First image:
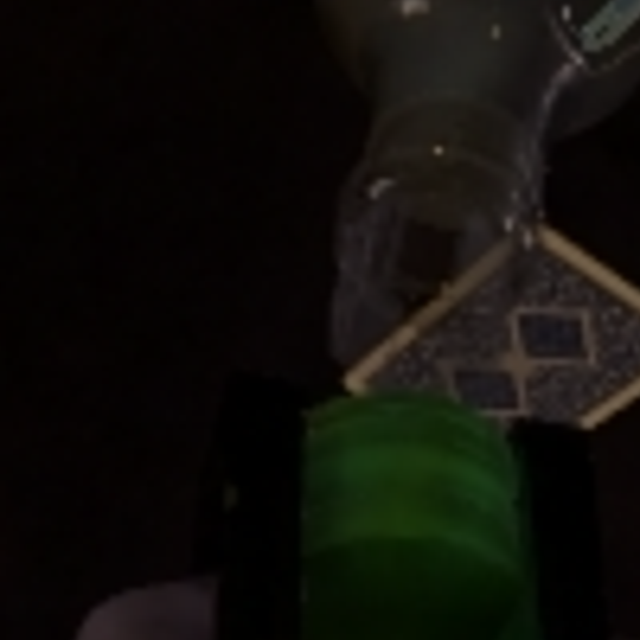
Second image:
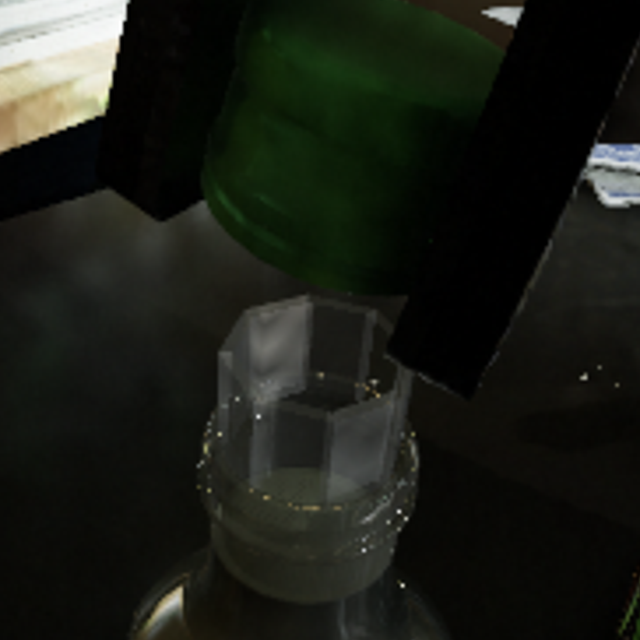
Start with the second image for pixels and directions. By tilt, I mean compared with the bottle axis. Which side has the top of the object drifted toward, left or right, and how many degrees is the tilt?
Right, 12°

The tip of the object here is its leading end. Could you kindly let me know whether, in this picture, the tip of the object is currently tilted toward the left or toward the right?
The tip is tilted toward the left.
